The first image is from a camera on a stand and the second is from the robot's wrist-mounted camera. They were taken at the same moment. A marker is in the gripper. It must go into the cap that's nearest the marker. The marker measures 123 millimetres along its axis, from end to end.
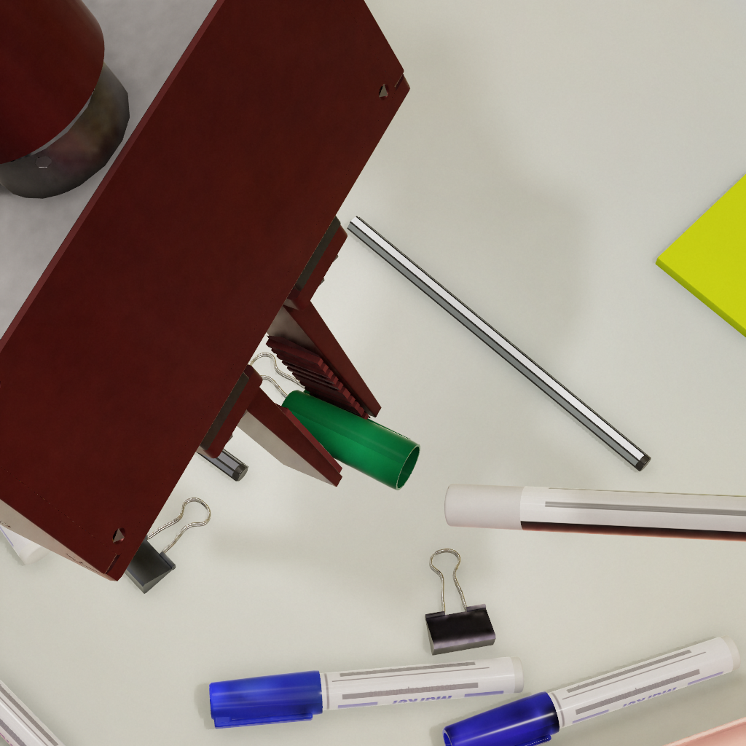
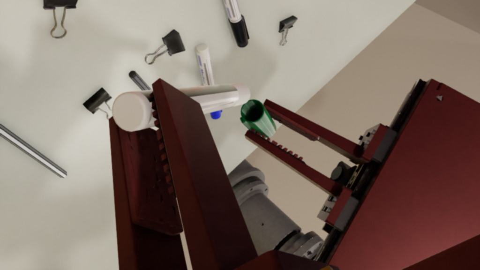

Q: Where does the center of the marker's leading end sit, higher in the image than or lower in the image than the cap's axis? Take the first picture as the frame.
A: Lower
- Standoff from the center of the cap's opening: 15.8 mm
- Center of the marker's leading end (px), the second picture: (240, 93)
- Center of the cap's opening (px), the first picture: (408, 467)
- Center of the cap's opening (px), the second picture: (252, 110)
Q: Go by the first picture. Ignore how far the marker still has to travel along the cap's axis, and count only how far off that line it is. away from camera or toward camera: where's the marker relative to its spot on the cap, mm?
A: away from camera, 5.1 mm
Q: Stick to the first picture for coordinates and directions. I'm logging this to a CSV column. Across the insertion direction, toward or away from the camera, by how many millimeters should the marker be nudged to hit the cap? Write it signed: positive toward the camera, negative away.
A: 5.1
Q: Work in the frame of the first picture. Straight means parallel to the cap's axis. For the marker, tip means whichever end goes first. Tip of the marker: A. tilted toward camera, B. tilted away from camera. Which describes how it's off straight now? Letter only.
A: B
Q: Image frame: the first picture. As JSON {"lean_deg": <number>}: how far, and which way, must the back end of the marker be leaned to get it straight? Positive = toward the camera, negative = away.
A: {"lean_deg": -6}
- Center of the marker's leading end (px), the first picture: (449, 504)
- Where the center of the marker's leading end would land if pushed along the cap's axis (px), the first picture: (404, 483)
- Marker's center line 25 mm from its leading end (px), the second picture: (226, 96)
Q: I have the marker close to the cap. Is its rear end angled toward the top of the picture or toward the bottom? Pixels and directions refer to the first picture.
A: Top
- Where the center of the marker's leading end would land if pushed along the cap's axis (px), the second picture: (247, 102)
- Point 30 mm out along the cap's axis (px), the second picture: (238, 94)
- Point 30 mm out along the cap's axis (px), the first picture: (494, 509)
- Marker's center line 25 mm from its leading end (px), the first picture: (528, 508)
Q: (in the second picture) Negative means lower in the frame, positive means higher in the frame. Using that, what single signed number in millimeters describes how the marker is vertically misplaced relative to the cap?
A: +6.3 mm
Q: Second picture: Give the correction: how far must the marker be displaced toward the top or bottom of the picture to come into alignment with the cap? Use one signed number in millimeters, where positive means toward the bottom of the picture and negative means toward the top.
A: +6.3 mm
